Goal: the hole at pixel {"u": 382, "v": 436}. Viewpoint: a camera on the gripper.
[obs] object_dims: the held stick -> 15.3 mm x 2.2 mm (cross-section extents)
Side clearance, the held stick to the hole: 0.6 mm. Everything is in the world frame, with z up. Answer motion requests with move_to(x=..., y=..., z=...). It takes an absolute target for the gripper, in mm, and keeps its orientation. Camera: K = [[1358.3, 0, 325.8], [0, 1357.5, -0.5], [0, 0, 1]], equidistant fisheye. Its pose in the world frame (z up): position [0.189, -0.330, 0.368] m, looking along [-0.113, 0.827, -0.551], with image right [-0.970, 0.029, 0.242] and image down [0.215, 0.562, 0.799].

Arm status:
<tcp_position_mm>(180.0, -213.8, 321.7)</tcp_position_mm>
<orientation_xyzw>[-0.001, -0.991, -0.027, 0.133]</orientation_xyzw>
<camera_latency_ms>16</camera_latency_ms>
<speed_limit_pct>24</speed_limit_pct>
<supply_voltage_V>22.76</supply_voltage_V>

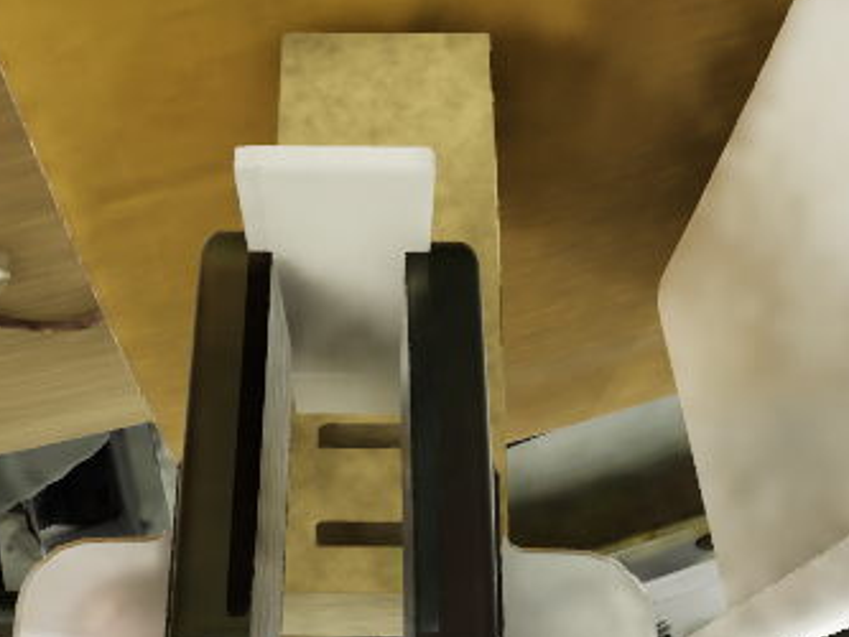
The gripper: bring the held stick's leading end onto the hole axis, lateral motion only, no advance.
move_to(x=175.6, y=-213.8, z=319.8)

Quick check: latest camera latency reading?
16 ms
